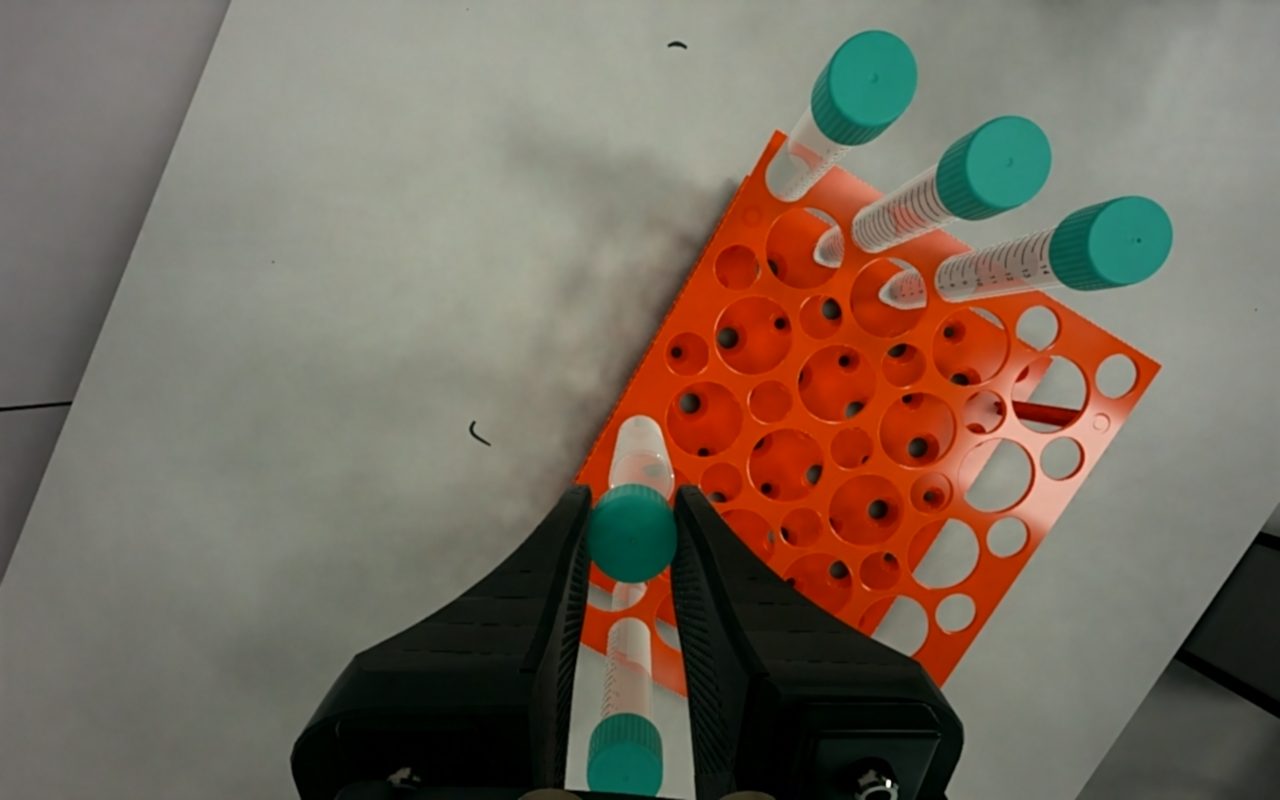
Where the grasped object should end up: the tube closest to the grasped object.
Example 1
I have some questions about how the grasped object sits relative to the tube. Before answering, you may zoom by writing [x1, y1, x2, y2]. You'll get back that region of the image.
[490, 400, 750, 660]
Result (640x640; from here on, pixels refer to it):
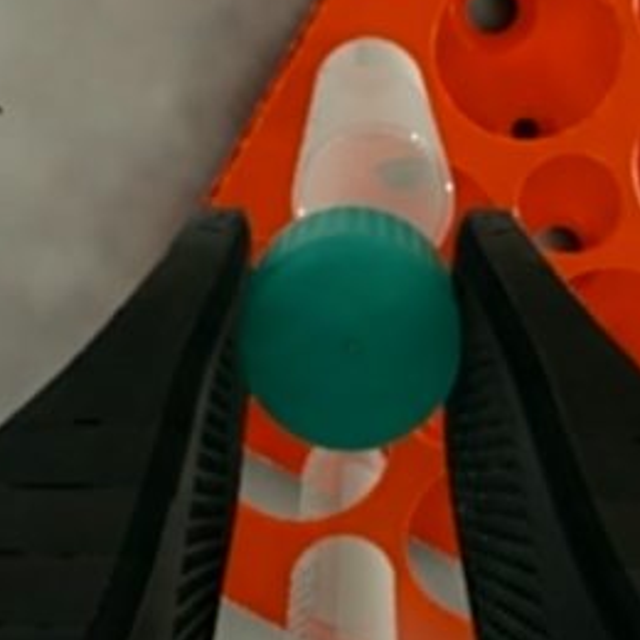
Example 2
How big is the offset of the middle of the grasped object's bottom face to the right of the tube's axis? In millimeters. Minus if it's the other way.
-2.2
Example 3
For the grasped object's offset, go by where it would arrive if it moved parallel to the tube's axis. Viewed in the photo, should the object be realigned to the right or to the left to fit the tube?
Right
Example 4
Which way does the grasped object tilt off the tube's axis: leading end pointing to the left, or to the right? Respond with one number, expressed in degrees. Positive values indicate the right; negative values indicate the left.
0
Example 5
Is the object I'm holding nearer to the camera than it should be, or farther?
It's farther than it should be.
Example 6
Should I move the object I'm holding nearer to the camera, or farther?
I should move it nearer.
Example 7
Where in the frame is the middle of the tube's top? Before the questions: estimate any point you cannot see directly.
(373, 201)
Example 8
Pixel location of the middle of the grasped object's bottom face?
(351, 308)
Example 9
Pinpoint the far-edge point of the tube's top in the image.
(372, 280)
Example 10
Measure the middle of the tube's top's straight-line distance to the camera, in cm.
12.1 cm
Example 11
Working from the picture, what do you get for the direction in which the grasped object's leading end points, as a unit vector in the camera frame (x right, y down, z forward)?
[-0.01, -0.07, 1.00]
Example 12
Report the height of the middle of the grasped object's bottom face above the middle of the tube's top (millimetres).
2.4 mm
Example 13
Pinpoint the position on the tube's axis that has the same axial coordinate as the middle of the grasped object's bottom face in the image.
(373, 207)
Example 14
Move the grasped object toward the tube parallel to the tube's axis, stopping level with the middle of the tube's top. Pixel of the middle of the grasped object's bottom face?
(351, 299)
